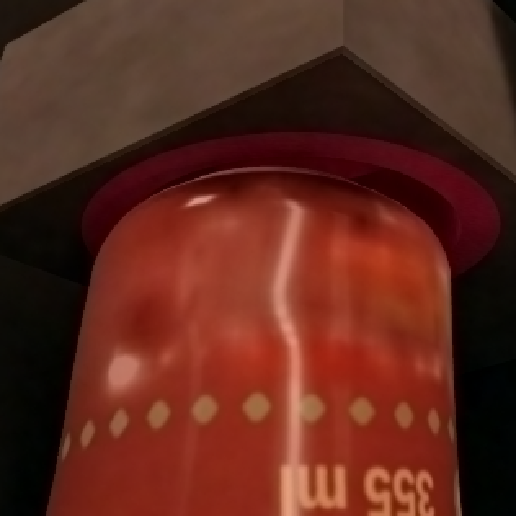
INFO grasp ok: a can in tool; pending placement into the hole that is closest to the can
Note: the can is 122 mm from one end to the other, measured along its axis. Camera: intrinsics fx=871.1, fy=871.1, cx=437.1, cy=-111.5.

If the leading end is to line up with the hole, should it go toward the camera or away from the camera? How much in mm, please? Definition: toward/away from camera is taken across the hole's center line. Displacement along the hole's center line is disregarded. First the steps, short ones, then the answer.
Leading end at (281, 225), hole at (298, 237)
Gap along the axis ≈ 0.1 mm
Pushed straight in, it lands at (281, 225)
Its miss has a component of 12.8 px toward the camera
Scale that way ≈ 2.23 px/mm
Offset = 12.8 / 2.23 = 5.7 mm
=> 5.7 mm away
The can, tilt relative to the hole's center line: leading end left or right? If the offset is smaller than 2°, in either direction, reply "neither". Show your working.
Leading end at (281, 225)
30 mm back along its center line: (270, 393)
If it were straight, that would be at (271, 393)
The difference has a component of 1.2 px left
At about 5.85 px/mm, that's 1.2 / 5.85 = 0.2 mm
Its back end leans asin(0.2 / 30) = 0° that way
=> neither
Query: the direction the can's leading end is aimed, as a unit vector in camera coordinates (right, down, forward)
[-0.07, -0.70, 0.71]
